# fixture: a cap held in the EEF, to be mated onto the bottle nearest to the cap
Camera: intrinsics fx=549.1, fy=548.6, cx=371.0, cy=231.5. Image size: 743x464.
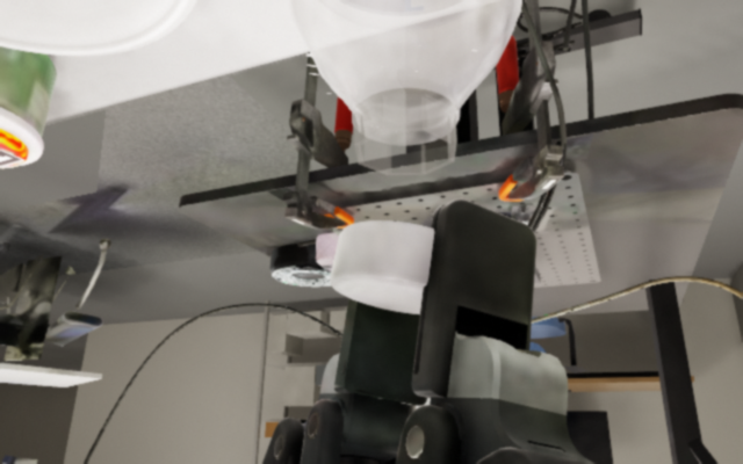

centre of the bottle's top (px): (406,153)
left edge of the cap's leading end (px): (340,235)
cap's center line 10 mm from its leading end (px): (398,288)
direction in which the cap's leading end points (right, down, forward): [0.18, -0.92, 0.33]
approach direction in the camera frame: [0.02, -0.94, 0.34]
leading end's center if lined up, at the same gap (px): (406,241)
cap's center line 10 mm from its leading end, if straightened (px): (406,289)
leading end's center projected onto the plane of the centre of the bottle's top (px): (405,158)
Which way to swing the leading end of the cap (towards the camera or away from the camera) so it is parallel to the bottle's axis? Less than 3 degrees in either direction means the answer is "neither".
neither
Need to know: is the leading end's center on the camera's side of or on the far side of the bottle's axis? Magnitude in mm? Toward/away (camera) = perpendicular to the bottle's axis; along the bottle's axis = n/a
2.8 mm to the far side
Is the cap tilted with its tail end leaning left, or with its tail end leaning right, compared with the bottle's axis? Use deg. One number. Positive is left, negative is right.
10
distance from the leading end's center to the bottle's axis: 2.8 mm
